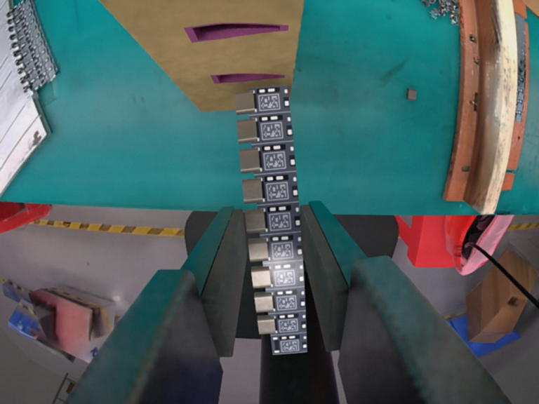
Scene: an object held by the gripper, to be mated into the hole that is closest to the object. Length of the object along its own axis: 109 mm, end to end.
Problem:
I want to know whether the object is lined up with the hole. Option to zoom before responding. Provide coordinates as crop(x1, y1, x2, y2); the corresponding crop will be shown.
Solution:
crop(120, 0, 420, 300)
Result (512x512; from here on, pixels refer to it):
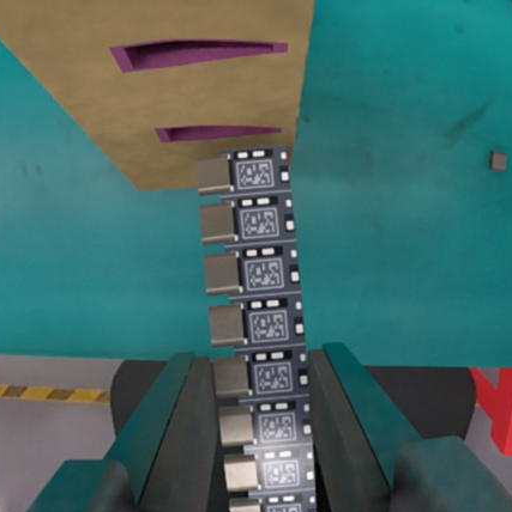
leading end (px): [240, 148]
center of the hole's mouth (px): [218, 131]
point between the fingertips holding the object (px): [261, 391]
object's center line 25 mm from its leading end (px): [252, 259]
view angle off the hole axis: 63 degrees
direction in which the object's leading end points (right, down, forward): [-0.10, -0.99, -0.08]
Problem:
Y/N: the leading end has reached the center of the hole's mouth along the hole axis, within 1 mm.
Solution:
no
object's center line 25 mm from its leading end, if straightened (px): [241, 259]
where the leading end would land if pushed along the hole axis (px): [240, 130]
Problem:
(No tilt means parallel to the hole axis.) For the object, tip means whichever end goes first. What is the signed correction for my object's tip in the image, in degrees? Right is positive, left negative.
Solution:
5°
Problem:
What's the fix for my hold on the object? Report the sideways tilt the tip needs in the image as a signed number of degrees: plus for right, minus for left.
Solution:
5°
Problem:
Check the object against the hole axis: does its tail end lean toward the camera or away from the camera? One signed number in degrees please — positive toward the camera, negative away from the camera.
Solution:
-3
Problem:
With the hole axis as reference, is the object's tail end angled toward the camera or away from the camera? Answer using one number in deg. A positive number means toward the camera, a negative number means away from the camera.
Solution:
-3
